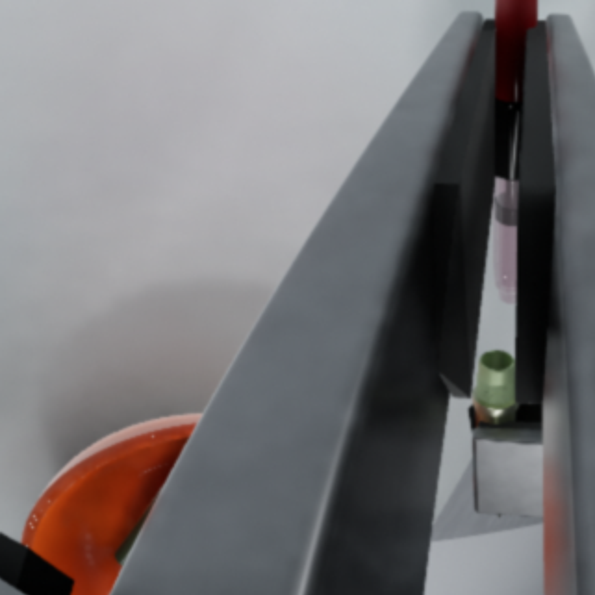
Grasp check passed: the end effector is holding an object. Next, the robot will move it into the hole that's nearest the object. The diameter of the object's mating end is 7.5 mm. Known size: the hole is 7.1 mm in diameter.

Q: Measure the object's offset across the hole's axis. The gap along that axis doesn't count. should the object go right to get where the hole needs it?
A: no

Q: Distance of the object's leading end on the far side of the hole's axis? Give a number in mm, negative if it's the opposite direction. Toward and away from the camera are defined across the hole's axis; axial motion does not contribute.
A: -4.4

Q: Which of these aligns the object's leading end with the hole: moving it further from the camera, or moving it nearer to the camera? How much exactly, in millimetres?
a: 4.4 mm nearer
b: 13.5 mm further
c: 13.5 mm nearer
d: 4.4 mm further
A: d

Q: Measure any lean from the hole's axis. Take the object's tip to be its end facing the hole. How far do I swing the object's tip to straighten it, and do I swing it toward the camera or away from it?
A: 11°, toward the camera

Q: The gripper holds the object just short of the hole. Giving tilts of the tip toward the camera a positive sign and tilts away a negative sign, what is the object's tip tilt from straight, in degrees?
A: -11°

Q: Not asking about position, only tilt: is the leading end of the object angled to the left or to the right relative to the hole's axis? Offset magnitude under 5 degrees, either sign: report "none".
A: none

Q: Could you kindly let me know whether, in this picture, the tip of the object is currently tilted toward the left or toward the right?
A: The tip is tilted toward the right.
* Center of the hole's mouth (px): (497, 360)
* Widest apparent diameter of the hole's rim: 32 px
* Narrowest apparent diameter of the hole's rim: 19 px
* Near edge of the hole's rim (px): (496, 370)
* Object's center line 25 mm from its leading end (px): (512, 191)

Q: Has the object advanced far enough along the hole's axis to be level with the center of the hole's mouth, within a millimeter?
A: No
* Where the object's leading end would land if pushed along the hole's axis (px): (508, 372)
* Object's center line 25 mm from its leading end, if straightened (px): (517, 179)
